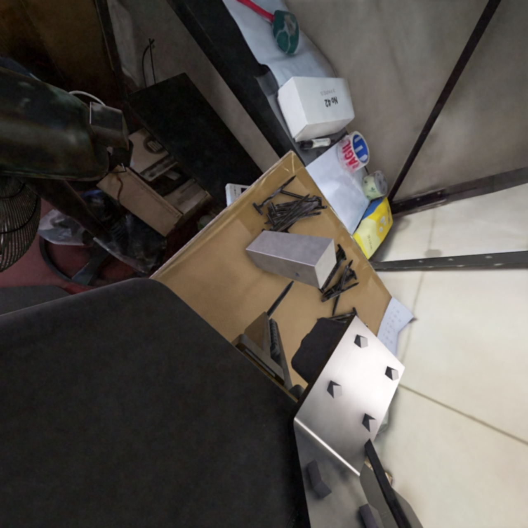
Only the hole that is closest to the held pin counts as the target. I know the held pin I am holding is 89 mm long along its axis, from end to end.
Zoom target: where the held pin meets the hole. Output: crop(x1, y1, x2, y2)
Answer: crop(250, 250, 350, 350)
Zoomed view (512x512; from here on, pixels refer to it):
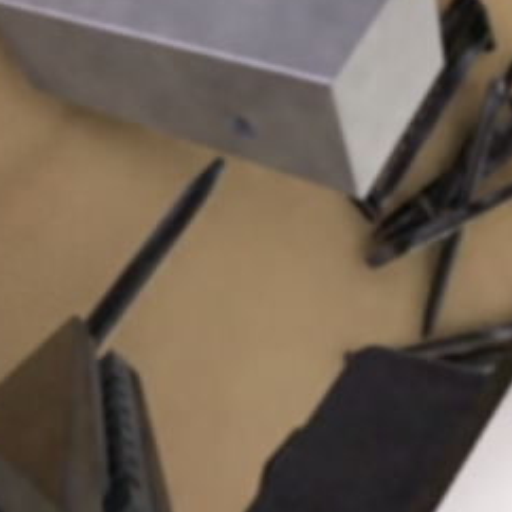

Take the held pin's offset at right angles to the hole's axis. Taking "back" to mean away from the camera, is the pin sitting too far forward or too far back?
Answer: too far back

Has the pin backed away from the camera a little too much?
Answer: Yes

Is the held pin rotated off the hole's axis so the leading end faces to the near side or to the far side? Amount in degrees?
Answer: Far side, 1°

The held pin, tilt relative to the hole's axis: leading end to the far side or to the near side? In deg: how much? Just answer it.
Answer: Far side, 1°
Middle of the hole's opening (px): (240, 126)
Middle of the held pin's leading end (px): (222, 159)
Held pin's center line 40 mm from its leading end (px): (101, 321)
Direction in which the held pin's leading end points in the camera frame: [0.61, -0.67, 0.43]
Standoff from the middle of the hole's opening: 5.9 mm
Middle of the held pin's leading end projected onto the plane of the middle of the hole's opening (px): (237, 137)
